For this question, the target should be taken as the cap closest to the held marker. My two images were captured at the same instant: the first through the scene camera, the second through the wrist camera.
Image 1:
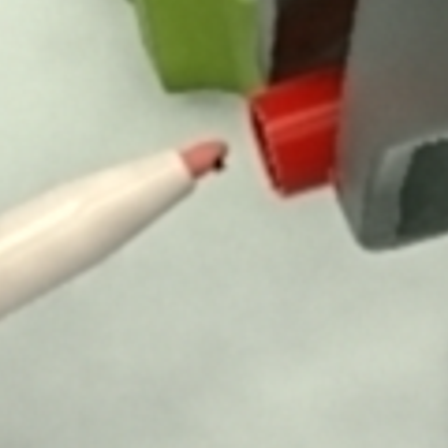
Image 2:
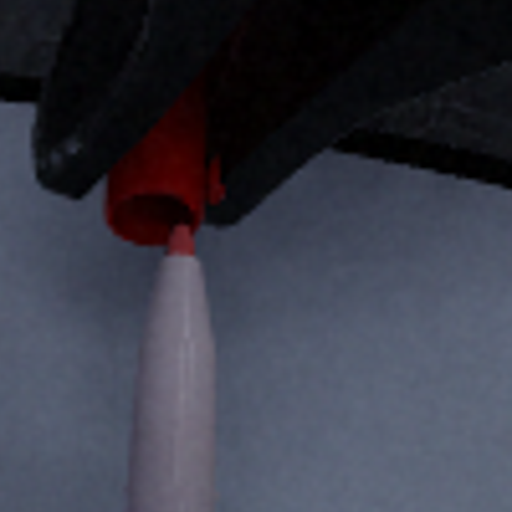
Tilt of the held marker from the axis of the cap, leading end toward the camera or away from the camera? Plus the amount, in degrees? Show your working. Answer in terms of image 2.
Leading end at (181, 225)
20 mm back along its center line: (175, 403)
If it were straight, that would be at (176, 383)
The difference has a component of 26.0 px away from the camera
At about 5.24 px/mm, that's 26.0 / 5.24 = 5.0 mm
Its tail end leans asin(5.0 / 20) = 14° that way, so its leading end points toward the camera
Answer: toward, 14°
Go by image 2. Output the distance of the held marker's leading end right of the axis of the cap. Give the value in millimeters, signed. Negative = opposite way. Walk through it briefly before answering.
Leading end at (181, 225), cap at (153, 218)
Gap along the axis ≈ 3.8 mm
Pushed straight in, it lands at (182, 198)
Its miss has a component of 28.8 px right
Scale that way ≈ 9.49 px/mm
Offset = 28.8 / 9.49 = 3.0 mm
Answer: 3.0
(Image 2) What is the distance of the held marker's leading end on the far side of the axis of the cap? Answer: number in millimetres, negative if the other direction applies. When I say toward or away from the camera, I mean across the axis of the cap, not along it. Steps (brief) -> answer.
Image 2: leading end at (181, 225), cap at (153, 218)
Image 1: leading end at (228, 146), cap at (264, 148)
Let g be the gap along the axis, d the offset away from image 2's camera, and s the offset to the right in image 2
s ≈ 3.0 mm
In image 2 it looks 0.6 mm out along the axis: 0.78 g + 0.63 d - 0.01 s = 0.6
In image 1 it looks -1.1 mm across the axis (down is positive): 0.79 d + 0.61 s = -1.1
Solving: g = 3.8 mm, d = -3.7 mm
Answer: -3.7
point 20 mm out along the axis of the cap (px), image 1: (61, 210)
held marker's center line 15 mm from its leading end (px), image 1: (85, 223)
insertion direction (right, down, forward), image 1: [0.95, -0.29, 0.11]
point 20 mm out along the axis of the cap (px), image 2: (146, 370)
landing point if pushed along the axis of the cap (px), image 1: (267, 134)
